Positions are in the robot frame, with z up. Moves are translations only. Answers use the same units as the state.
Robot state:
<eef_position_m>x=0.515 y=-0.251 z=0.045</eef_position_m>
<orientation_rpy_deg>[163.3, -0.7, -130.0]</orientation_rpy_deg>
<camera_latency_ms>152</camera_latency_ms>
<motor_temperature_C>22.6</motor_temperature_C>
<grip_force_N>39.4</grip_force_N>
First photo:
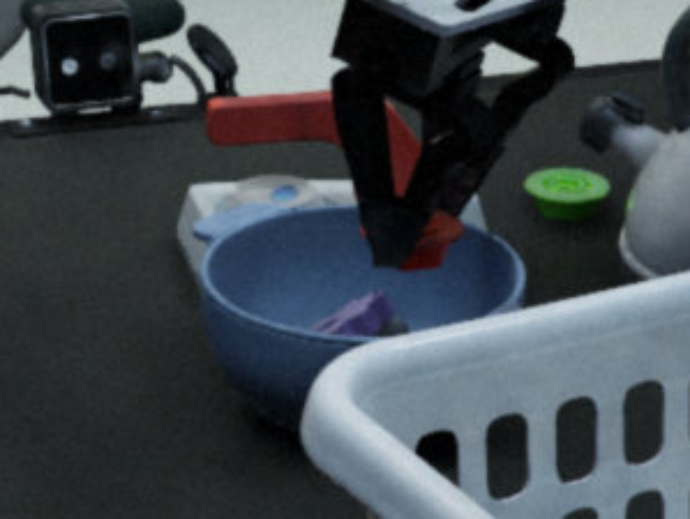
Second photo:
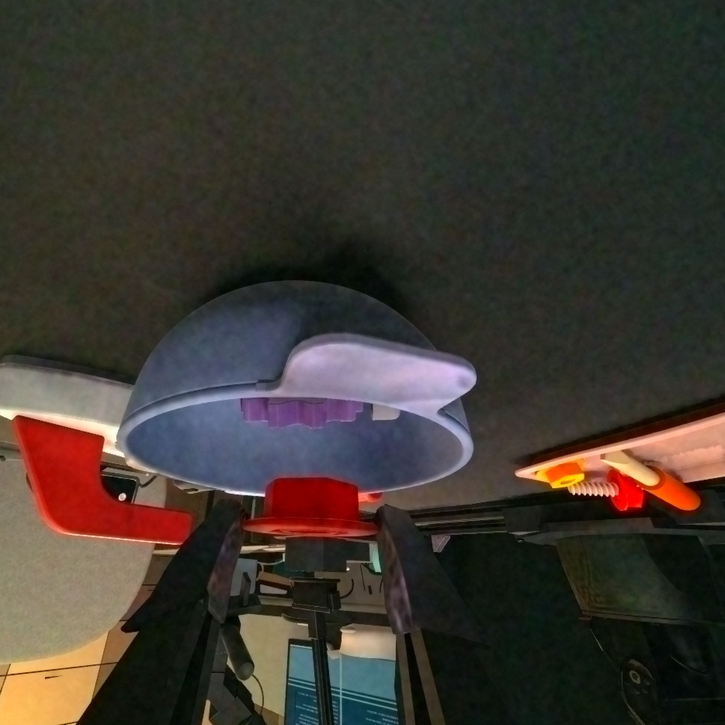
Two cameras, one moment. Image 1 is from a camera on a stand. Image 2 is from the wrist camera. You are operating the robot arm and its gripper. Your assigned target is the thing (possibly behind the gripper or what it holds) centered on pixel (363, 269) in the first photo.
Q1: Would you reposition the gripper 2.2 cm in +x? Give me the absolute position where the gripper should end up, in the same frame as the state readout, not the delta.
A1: x=0.537 y=-0.251 z=0.045
